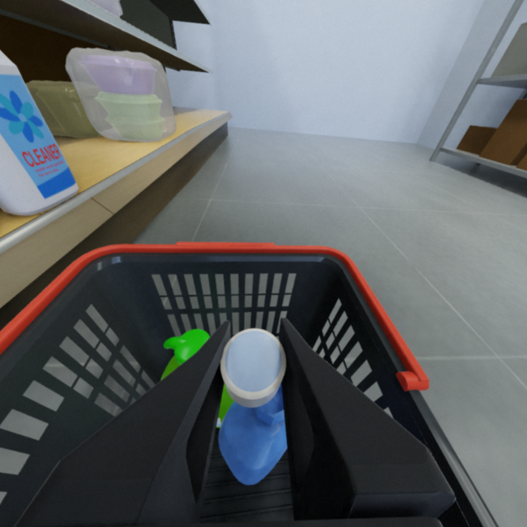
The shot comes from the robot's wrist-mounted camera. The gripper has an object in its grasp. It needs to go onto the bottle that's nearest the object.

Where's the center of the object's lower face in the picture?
(253, 372)
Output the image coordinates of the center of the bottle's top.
(273, 392)
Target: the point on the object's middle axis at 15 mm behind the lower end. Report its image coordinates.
(253, 363)
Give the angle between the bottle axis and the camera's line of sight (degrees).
17
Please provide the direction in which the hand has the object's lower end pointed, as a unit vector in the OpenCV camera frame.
[-0.07, 0.72, 0.69]
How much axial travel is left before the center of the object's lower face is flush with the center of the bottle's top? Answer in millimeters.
25 mm
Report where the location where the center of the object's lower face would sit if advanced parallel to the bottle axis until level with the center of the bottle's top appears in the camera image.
(252, 389)
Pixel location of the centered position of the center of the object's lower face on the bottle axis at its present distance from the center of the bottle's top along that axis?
(277, 375)
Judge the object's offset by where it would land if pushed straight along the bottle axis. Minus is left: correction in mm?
13 mm
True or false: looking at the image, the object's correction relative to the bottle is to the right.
True
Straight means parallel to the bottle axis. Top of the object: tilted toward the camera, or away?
Toward
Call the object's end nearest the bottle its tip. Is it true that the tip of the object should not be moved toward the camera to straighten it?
No
